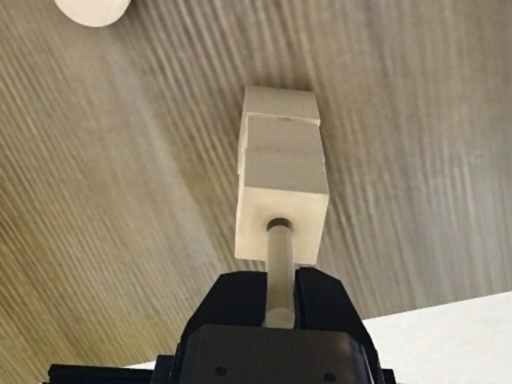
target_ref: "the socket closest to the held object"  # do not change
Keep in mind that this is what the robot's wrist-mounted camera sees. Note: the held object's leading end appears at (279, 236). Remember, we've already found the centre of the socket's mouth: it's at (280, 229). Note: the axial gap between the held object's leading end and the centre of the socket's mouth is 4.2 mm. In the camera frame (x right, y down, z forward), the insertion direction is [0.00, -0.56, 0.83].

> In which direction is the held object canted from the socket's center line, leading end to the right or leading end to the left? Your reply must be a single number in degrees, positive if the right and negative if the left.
1.4

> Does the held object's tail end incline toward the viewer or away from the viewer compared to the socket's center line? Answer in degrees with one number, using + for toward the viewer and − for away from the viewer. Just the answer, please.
9.1

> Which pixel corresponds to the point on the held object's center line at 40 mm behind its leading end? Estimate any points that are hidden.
(280, 306)

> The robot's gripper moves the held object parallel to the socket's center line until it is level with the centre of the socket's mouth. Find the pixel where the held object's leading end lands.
(279, 228)

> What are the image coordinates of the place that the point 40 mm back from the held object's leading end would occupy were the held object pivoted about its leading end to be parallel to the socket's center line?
(284, 323)
